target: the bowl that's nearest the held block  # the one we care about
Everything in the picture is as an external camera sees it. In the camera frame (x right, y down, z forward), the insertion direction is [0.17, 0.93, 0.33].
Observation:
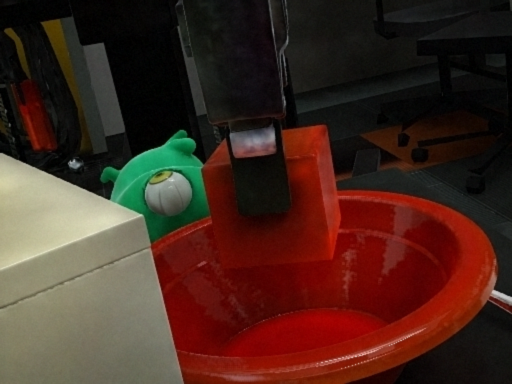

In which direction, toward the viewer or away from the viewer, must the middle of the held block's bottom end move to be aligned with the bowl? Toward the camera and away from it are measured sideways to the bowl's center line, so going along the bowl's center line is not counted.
Toward
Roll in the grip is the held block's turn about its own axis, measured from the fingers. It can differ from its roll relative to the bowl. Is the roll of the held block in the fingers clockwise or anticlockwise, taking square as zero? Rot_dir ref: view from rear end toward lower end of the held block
Clockwise
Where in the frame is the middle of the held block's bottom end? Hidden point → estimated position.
(284,243)
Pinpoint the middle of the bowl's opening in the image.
(287,262)
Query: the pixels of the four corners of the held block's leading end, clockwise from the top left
(243,228), (341,219), (332,261), (221,271)
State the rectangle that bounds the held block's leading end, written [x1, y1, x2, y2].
[221, 219, 341, 271]
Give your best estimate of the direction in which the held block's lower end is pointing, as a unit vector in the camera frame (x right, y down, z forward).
[0.18, 0.93, 0.31]
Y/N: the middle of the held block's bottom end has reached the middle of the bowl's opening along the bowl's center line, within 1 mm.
No
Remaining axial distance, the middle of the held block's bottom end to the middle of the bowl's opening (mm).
8.4 mm
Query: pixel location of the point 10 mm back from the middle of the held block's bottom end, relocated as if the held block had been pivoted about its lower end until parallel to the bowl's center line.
(280,223)
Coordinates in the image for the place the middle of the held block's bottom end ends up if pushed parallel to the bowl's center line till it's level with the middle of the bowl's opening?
(287,260)
